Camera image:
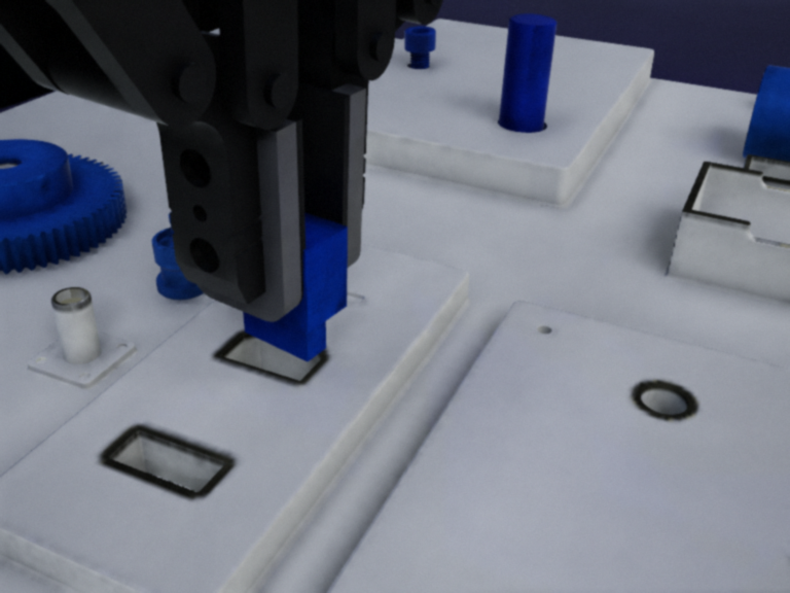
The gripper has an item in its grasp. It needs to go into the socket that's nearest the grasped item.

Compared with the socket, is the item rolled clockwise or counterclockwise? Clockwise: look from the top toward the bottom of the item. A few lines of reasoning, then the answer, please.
Across its bottom, its midline runs from (257, 324) to (320, 352)
Matched to the socket, that would run from (253, 327) to (324, 348)
So it's rolled about 10° clockwise
Answer: clockwise
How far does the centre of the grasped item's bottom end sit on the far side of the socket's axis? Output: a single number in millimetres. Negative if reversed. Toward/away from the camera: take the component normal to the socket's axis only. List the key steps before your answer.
Bottom at (288, 337), socket at (274, 353)
Gap along the axis ≈ 11.3 mm
Pushed straight in, it lands at (290, 382)
Its miss has a component of 29.7 px to the near side
Scale that way ≈ 2.82 px/mm
Offset = 29.7 / 2.82 = 10.5 mm
Answer: -10.5
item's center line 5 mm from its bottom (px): (287, 317)
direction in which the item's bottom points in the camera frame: [-0.03, 0.85, 0.52]
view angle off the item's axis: 56 degrees
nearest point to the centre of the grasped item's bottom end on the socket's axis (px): (271, 310)
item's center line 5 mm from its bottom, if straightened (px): (287, 317)
